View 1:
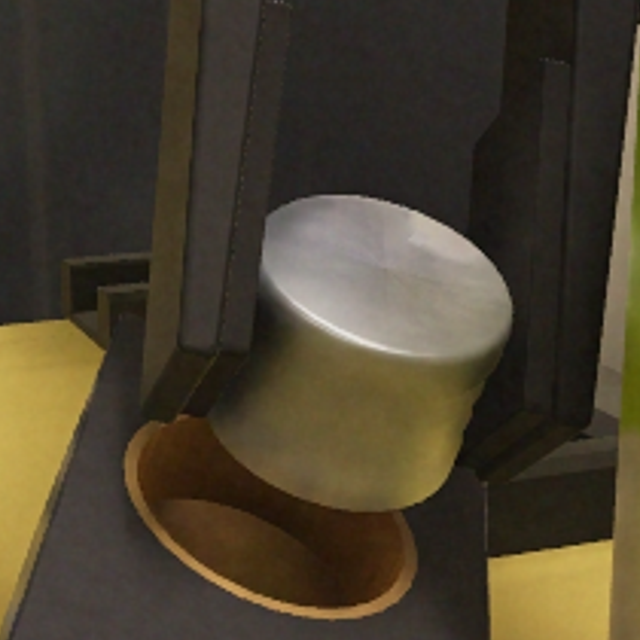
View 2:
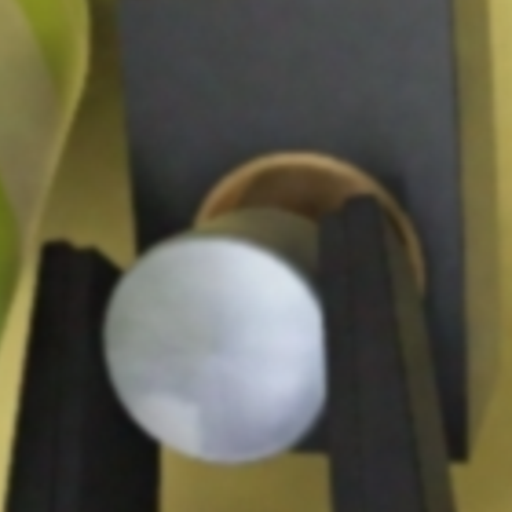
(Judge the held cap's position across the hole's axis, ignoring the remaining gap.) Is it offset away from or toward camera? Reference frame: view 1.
Away
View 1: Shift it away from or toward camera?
Toward
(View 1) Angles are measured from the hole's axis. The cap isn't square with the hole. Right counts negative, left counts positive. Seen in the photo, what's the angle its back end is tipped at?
4°
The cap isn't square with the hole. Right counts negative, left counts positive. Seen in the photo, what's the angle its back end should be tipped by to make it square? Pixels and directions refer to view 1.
-4°
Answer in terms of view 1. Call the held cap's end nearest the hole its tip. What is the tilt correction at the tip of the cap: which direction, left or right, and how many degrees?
Left, 4°
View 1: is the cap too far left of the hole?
no
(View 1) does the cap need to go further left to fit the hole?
yes
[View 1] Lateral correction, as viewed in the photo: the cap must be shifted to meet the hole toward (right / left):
Left
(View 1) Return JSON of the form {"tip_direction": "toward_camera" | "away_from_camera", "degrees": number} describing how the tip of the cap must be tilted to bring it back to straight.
{"tip_direction": "toward_camera", "degrees": 7}
